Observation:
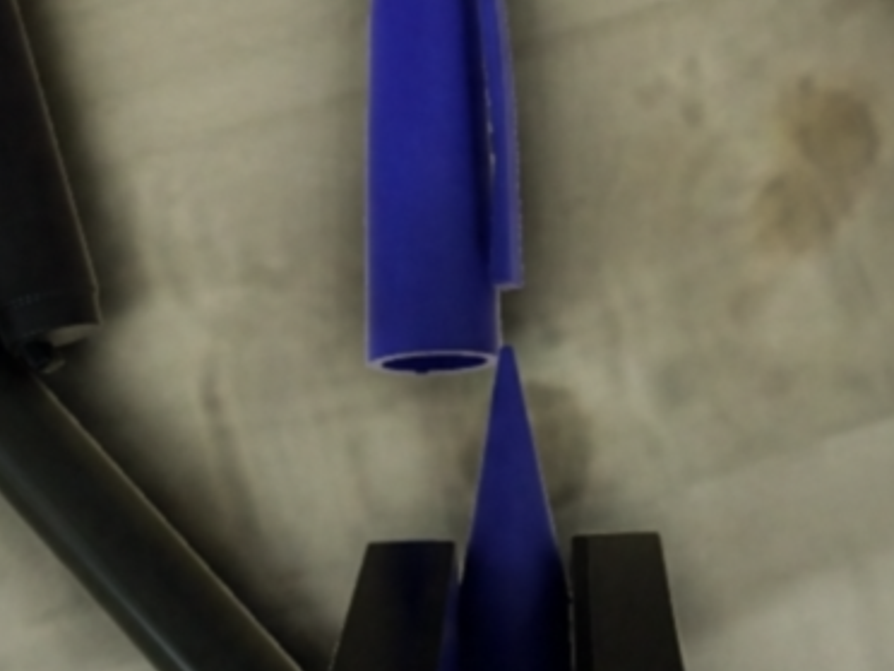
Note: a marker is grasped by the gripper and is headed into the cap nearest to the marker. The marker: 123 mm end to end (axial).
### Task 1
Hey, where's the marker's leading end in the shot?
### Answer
(506, 345)
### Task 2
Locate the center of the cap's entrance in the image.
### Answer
(434, 363)
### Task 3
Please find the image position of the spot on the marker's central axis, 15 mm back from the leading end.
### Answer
(512, 540)
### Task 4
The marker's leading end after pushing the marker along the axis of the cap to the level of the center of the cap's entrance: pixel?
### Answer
(506, 340)
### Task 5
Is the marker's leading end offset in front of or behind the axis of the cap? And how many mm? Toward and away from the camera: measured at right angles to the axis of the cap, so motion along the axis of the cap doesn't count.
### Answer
9.5 mm in front
